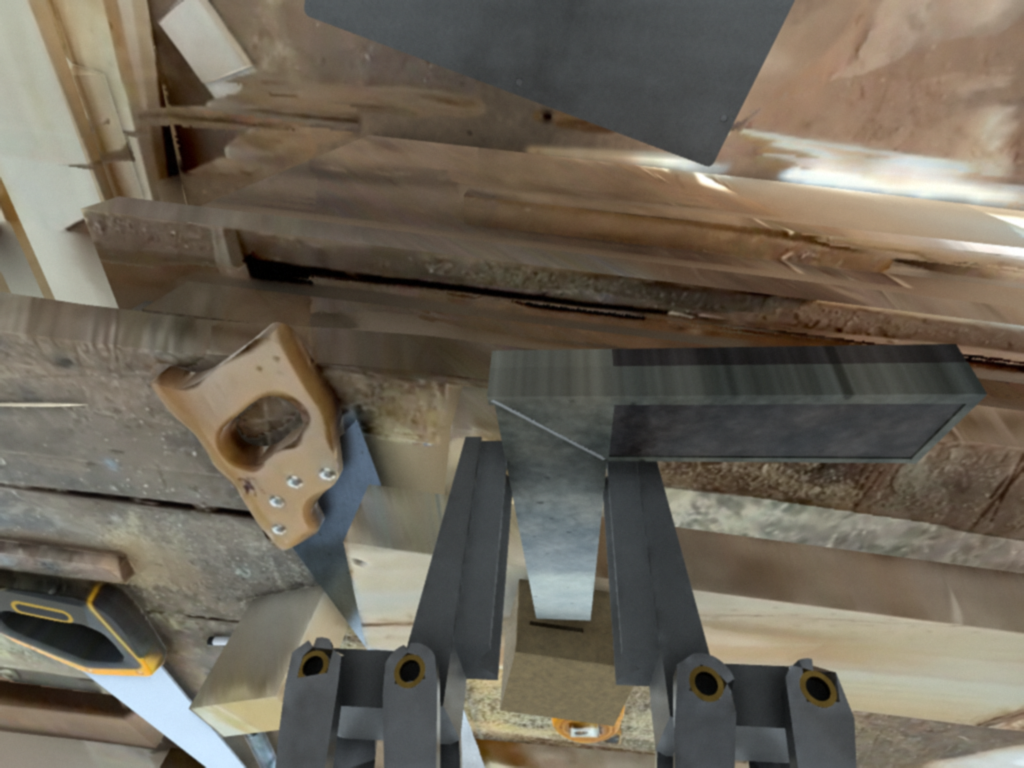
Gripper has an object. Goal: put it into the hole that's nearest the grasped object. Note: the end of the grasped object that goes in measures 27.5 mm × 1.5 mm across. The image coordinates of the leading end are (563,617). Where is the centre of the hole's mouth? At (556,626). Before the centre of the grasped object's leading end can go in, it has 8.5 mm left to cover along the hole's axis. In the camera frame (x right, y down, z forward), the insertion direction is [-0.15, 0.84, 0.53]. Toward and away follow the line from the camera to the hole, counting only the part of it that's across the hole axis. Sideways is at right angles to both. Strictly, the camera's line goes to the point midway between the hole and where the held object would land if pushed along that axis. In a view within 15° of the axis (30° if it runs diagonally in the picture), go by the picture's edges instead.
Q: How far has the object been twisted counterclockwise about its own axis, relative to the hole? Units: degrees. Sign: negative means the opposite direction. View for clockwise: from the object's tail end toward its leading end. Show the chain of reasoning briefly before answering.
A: Across its leading end, its midline runs from (536,616) to (590,618)
Matched to the hole, that would run from (536,616) to (590,619)
So it's rolled about 1° counterclockwise
=> 1
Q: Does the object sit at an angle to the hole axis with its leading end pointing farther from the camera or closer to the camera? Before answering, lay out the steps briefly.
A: Leading end at (563,617)
50 mm back along its center line: (561,587)
If it were straight, that would be at (584,552)
The difference has a component of 34.4 px closer to the camera
At about 1.74 px/mm, that's 34.4 / 1.74 = 19.8 mm
Its tail end leans asin(19.8 / 50) = 23° that way, so its leading end points farther from the camera
=> farther
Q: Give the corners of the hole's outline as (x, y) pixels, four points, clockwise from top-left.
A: (529,620), (583,628), (583,632), (529,625)
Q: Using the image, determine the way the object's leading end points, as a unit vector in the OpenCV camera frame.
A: [0.09, 0.61, 0.79]
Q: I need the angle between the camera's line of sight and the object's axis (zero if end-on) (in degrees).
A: 14
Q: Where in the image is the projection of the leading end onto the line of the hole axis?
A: (559,616)
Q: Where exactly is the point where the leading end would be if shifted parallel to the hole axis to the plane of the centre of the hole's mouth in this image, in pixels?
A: (560,627)
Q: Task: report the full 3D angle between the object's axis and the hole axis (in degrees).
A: 24
